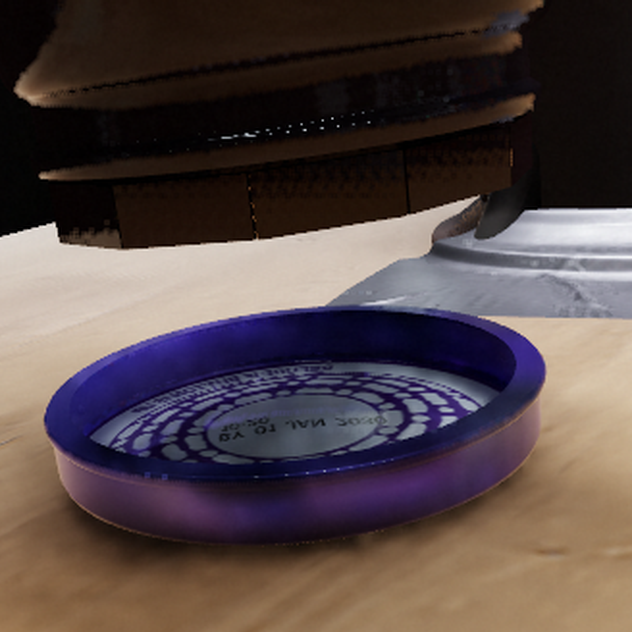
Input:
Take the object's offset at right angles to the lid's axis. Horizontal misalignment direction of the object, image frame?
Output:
right
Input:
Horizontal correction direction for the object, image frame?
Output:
left
